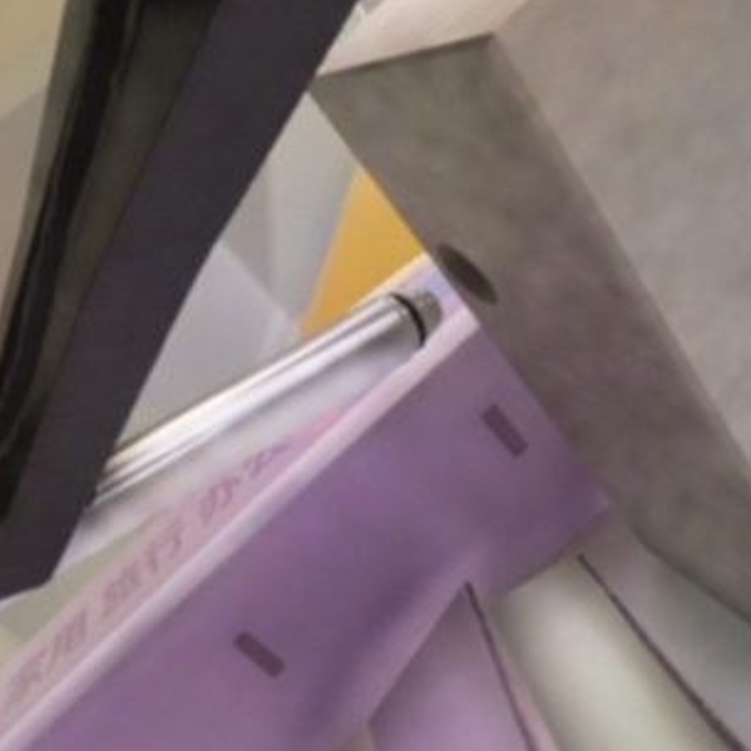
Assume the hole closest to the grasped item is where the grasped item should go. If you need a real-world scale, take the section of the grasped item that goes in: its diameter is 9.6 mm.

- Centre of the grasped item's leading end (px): (433, 304)
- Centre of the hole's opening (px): (466, 274)
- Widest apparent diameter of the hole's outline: 85 px
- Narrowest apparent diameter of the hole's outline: 23 px
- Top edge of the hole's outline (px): (437, 244)
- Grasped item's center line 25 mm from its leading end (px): (279, 396)
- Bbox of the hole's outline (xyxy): [436, 243, 498, 305]
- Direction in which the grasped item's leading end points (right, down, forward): [0.85, -0.49, 0.21]
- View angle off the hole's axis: 75.0 degrees
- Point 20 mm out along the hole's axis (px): (352, 378)
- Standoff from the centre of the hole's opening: 5.3 mm
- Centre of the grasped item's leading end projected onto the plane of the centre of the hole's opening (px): (463, 277)
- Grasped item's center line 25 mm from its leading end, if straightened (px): (296, 429)
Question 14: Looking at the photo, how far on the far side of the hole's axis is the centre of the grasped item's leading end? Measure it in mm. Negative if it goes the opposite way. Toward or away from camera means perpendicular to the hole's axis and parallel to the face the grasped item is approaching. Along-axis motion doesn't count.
2.1
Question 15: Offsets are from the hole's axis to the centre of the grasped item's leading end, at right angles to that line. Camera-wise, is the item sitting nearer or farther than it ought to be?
farther
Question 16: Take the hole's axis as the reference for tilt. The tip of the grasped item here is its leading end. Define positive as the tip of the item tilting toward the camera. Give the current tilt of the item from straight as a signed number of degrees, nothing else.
-18.0
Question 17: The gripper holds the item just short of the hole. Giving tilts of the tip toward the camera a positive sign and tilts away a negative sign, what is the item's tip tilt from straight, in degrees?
-18.0°
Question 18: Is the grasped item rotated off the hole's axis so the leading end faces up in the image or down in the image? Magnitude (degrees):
10.5 degrees down
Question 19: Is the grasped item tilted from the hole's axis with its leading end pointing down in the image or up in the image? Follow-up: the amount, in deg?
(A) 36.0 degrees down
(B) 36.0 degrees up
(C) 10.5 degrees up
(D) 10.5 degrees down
D
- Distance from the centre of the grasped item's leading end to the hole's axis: 2.1 mm
